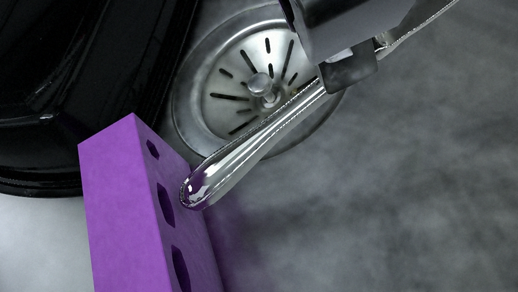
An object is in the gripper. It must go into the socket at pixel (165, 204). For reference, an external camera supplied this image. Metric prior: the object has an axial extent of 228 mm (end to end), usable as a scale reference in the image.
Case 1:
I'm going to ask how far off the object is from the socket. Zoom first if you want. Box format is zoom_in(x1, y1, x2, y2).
zoom_in(80, 40, 320, 280)
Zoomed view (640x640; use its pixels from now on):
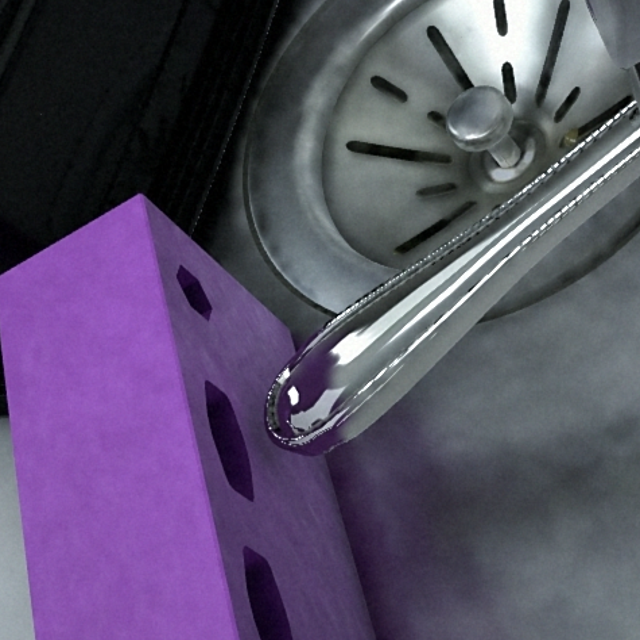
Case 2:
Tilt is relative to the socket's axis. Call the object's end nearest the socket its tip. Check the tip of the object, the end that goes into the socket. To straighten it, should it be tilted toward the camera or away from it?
Toward the camera
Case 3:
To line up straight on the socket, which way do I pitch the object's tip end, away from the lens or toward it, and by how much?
Toward the lens, 16°
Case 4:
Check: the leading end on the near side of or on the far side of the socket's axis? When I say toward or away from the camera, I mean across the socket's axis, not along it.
Far side
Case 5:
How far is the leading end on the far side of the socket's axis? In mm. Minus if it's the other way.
+14
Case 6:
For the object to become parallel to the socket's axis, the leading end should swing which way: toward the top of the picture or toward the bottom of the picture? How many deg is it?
Up, 9°
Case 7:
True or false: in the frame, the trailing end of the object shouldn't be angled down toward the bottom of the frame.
False
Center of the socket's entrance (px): (229, 439)
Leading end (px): (276, 431)
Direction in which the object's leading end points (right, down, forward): [-0.71, 0.57, 0.41]
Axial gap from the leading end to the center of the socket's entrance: 3 mm
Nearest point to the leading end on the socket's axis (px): (244, 431)
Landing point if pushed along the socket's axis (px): (261, 439)
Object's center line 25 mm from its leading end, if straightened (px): (397, 365)
